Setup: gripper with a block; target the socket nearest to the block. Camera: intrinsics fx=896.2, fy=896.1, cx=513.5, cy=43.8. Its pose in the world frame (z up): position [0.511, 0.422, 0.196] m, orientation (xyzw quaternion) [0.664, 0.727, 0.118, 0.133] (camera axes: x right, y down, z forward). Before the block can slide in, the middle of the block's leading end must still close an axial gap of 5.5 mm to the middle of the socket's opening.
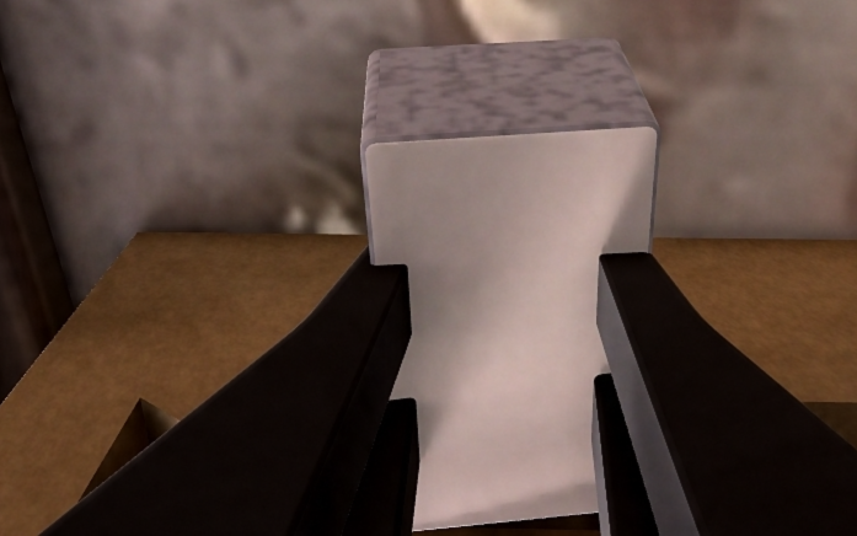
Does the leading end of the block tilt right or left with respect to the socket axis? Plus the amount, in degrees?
Left, 0.2°

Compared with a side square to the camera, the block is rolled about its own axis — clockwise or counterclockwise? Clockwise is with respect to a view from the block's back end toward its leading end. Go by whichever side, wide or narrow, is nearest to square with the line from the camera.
Counterclockwise

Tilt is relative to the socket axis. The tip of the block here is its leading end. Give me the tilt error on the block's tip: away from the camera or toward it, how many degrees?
Away from the camera, 5.7°

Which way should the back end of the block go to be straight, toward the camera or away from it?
Away from the camera, by 5.7°.

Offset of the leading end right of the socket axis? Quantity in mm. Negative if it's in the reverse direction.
0.2

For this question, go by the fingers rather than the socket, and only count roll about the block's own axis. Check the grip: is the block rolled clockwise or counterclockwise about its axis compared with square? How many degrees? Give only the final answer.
Counterclockwise, 6.3°

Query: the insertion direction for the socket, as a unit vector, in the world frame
[1.00, 0.09, 0.00]

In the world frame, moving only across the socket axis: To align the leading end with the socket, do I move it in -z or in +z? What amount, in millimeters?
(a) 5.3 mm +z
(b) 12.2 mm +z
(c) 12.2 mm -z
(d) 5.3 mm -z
d

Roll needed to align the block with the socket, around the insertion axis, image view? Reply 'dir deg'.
cw 8.2

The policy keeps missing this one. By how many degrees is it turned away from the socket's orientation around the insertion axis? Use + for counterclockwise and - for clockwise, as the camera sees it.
8.2°

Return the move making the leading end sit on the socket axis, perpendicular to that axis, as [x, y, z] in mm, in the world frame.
[0.0, -0.5, -5.3]

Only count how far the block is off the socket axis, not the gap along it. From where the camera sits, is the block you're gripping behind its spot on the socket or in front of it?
In front

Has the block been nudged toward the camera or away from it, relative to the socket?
Toward it

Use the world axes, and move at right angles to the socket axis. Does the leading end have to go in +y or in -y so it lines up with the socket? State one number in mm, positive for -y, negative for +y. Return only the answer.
0.5
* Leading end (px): (507, 456)
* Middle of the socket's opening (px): (506, 456)
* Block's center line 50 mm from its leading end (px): (504, 145)
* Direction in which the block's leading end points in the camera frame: [0.00, 0.90, 0.44]
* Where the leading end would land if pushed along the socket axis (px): (508, 486)
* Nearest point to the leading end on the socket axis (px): (505, 426)
